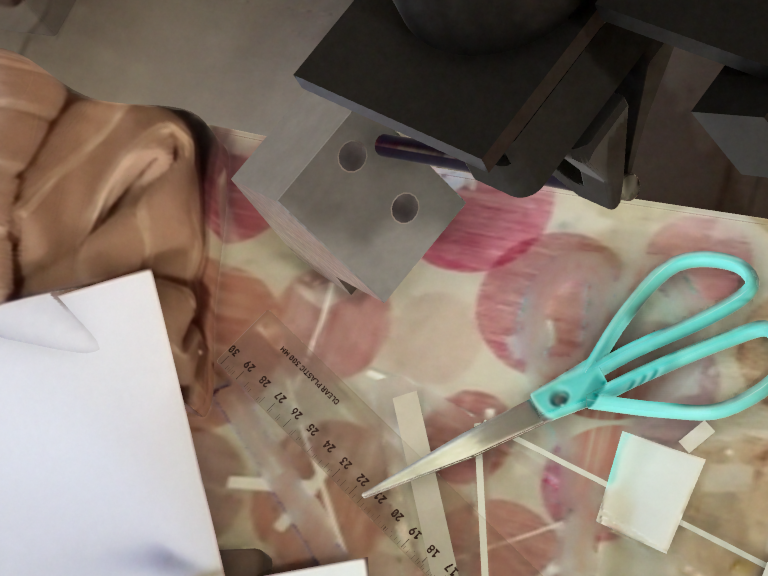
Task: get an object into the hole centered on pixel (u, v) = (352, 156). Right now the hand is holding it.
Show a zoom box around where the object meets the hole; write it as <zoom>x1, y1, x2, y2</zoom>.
<zoom>300, 60, 430, 190</zoom>
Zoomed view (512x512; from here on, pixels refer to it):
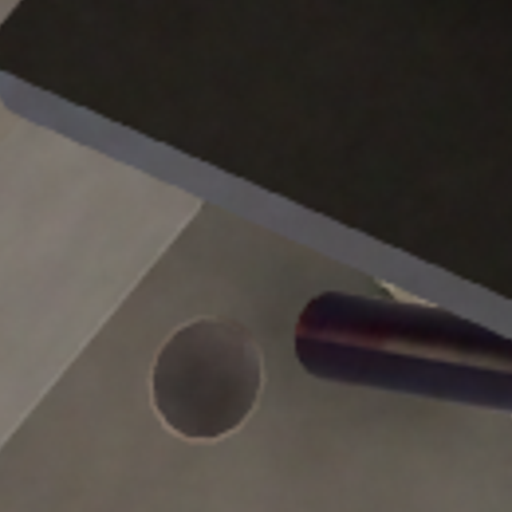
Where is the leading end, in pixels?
(329, 335)
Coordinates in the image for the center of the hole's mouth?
(206, 379)
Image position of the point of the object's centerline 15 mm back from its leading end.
(419, 351)
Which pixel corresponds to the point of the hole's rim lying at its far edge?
(256, 398)
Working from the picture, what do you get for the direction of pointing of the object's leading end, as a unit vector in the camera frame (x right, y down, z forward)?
[-0.54, -0.16, 0.83]
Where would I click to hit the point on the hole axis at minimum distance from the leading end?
(230, 388)
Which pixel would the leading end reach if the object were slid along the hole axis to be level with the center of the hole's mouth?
(305, 326)
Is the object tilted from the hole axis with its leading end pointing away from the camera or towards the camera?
Towards
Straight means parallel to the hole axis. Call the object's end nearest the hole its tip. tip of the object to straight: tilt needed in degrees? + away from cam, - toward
+3°
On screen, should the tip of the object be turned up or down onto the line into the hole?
up
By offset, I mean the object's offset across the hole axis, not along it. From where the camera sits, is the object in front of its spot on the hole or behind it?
behind
